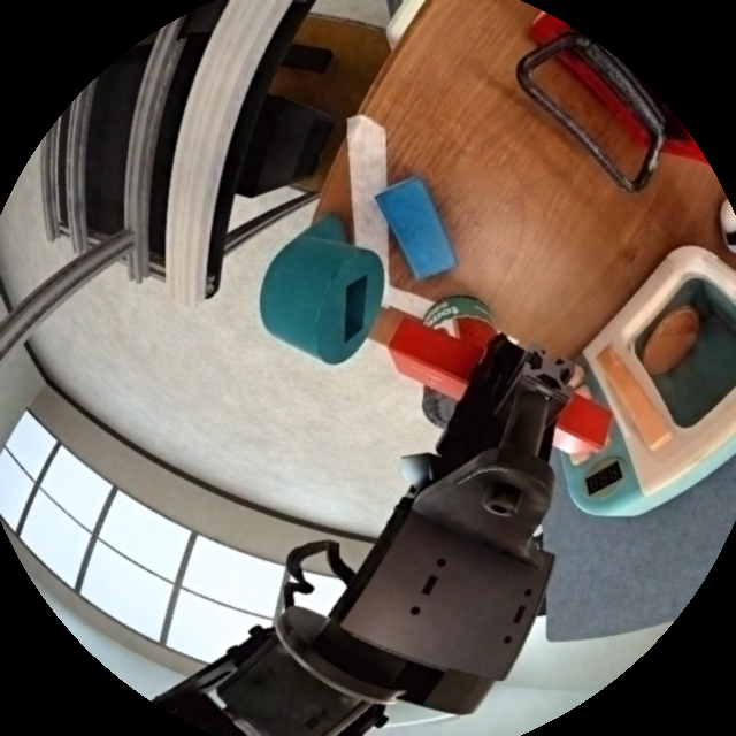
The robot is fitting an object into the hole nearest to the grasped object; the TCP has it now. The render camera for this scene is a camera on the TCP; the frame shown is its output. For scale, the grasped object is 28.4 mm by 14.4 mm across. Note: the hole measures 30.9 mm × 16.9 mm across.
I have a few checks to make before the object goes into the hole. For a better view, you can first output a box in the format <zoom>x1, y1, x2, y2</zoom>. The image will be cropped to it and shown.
<zoom>260, 140, 650, 530</zoom>
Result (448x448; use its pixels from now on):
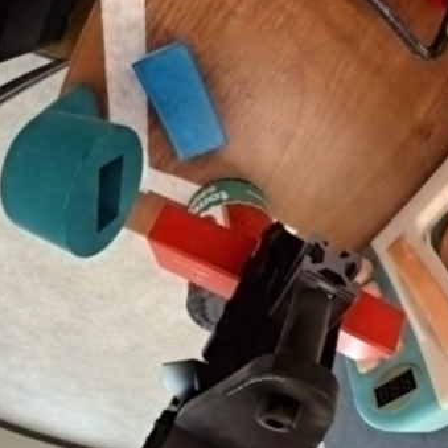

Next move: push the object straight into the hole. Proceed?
No. Swing the object's tail end 2 deg farther from the camera, pivoting on its leading end. Turn it 33 deg clockwise, as seen from its tail end. Move the object 7.9 mm up in the image and 6.4 mm farther from the camera. Then push it straight in.

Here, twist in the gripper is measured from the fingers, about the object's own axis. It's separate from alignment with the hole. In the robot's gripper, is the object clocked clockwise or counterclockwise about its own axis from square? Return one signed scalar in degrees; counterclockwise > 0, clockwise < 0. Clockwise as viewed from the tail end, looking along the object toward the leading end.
24

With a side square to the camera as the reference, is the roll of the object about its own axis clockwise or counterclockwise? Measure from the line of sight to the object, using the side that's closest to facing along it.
clockwise

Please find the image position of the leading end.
(161, 237)

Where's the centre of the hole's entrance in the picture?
(109, 194)

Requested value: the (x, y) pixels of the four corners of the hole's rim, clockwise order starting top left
(99, 167), (123, 153), (118, 215), (97, 233)

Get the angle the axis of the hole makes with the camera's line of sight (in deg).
63 deg

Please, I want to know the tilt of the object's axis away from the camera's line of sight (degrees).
73 deg

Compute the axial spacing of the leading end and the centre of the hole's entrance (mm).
28.9 mm

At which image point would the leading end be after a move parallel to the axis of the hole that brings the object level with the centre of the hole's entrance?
(95, 209)

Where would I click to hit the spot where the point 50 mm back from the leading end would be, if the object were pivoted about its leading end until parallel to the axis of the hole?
(290, 294)

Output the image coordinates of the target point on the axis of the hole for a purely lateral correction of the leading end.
(173, 219)

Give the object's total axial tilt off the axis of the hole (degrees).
2 deg
